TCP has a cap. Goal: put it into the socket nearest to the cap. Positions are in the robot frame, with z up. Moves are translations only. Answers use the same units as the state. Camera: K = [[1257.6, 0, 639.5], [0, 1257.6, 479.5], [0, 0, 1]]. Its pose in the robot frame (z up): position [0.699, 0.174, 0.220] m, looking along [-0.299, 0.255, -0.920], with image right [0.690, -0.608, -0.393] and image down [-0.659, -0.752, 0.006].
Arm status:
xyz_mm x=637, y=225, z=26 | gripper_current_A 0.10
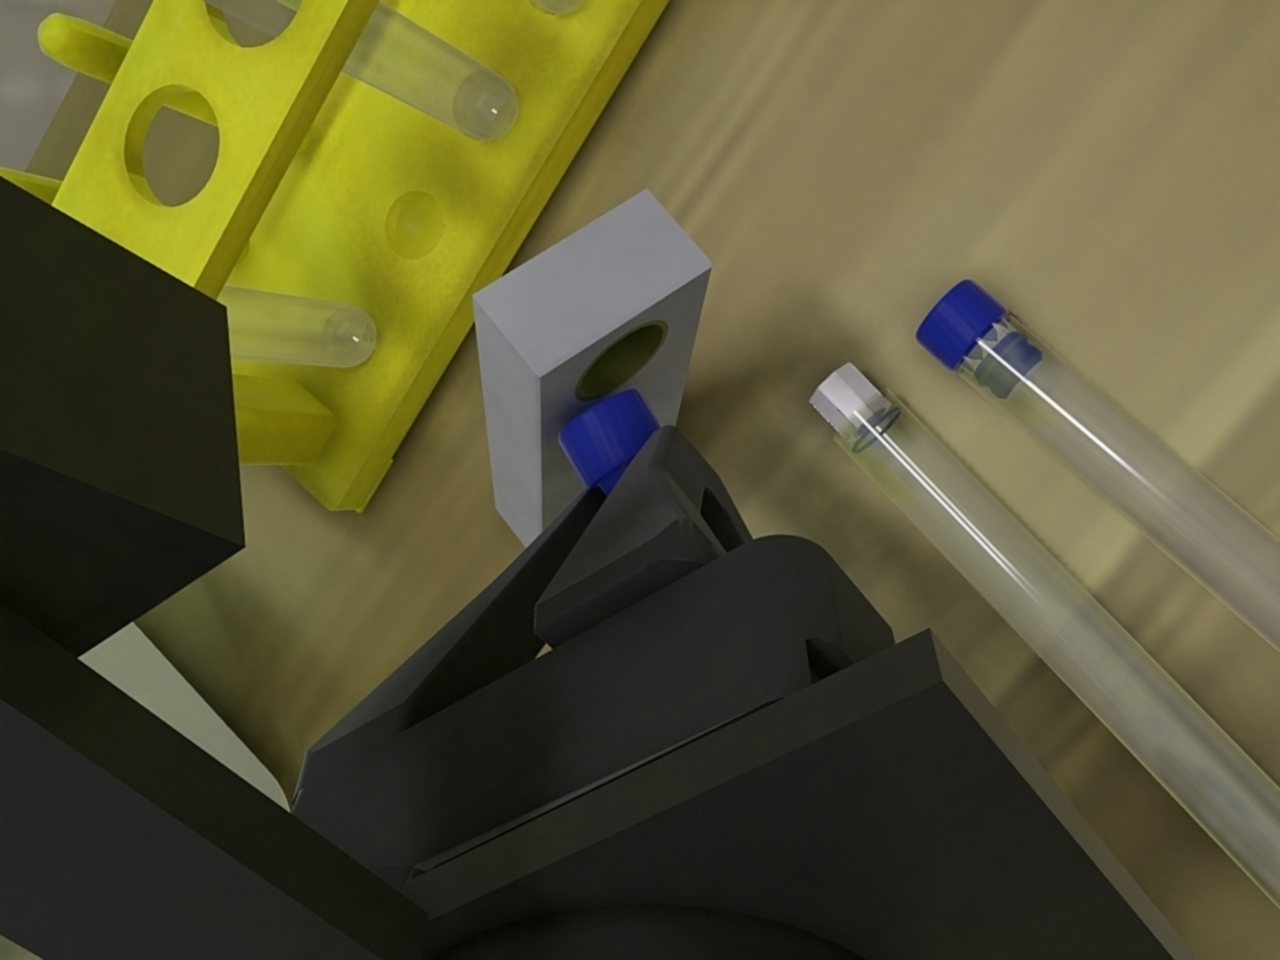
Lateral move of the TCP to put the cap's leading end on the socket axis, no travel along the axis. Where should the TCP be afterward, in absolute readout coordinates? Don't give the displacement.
x=646, y=225, z=28
